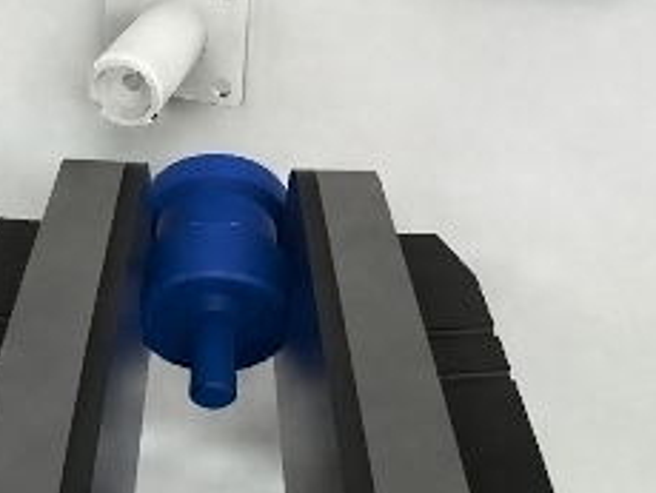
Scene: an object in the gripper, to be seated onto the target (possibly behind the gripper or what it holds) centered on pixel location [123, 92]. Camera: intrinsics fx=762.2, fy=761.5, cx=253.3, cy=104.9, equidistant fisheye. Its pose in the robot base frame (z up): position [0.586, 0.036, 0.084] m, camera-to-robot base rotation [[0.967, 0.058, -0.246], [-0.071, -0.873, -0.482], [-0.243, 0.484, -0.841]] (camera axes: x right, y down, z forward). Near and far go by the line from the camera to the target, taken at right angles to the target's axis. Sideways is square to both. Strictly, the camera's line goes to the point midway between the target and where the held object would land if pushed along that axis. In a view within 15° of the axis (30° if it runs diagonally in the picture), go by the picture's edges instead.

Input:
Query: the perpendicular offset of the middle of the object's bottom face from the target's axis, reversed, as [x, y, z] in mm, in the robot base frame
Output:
[-10.8, 8.7, 0.0]
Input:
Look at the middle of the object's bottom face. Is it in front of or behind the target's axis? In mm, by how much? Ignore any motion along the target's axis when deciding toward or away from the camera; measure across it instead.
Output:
behind, 1.3 mm
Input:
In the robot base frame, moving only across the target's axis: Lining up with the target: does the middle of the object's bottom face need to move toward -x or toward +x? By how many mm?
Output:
-x, 10.8 mm
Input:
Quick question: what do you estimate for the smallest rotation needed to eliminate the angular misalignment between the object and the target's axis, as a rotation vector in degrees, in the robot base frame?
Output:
[-5, -15, 0]
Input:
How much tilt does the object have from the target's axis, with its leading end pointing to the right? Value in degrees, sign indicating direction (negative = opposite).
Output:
-15
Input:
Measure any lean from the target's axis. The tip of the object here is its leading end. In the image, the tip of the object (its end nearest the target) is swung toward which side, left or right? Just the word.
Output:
left
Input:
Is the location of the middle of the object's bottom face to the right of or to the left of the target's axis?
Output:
right
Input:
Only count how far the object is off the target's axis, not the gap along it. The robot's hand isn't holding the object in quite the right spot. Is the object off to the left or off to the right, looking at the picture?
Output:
It's off to the right.
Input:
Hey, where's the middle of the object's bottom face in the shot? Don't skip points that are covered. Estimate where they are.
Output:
[216, 209]
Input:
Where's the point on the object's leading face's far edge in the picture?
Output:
[184, 255]
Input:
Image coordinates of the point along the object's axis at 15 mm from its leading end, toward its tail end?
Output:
[214, 331]
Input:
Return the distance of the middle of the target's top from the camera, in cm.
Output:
7.7 cm
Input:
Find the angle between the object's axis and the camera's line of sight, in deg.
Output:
42°
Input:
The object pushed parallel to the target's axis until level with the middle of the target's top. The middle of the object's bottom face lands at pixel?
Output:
[233, 174]
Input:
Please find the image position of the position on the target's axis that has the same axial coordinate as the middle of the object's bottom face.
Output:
[98, 123]
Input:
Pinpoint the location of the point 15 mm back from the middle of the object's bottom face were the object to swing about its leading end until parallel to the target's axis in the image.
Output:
[164, 318]
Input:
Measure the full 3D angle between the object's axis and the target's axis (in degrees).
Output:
16°
